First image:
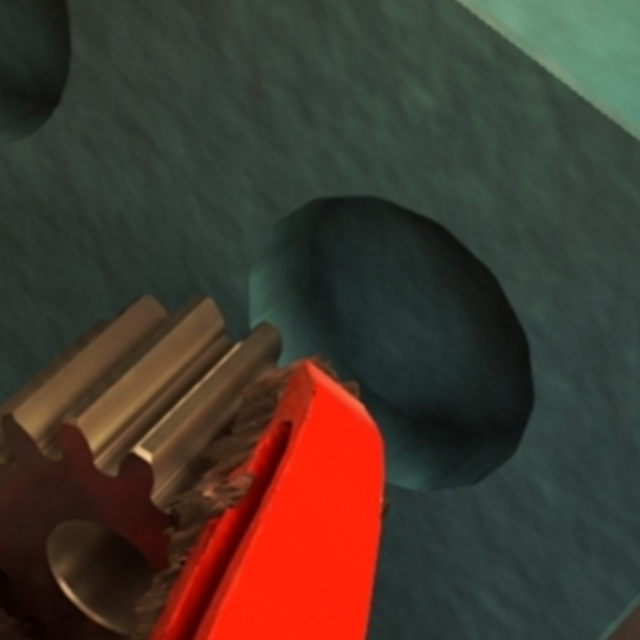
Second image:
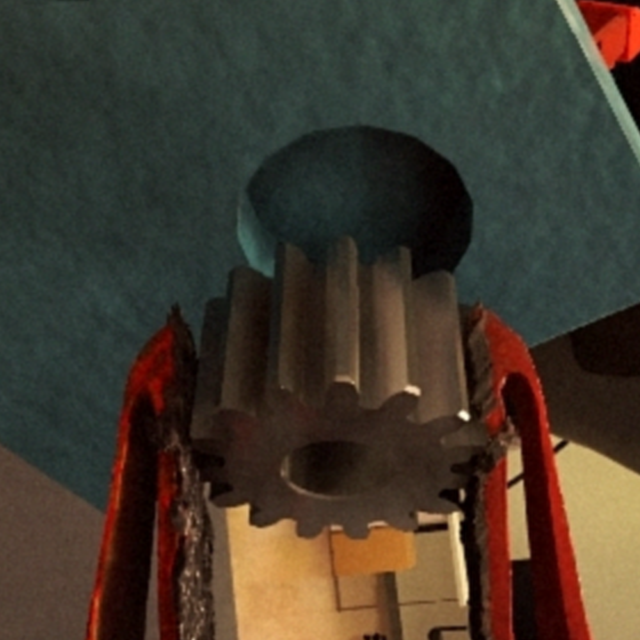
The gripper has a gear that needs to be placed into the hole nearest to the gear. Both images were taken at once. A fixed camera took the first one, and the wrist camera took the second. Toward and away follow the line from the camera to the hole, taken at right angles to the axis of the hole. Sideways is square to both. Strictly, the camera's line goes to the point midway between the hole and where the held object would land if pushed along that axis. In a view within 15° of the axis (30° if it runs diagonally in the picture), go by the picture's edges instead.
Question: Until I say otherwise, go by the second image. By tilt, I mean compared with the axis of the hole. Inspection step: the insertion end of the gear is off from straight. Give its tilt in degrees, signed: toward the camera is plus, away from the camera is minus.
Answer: 5°
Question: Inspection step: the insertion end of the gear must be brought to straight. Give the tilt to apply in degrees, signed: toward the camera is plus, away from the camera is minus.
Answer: -5°
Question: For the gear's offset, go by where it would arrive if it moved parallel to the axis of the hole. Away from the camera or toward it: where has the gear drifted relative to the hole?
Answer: Toward it
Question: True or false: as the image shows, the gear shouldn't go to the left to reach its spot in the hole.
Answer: True
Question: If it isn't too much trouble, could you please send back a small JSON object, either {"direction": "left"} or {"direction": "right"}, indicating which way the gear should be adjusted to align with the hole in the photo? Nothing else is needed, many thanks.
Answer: {"direction": "right"}
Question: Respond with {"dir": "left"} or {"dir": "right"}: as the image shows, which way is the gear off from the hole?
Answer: {"dir": "left"}
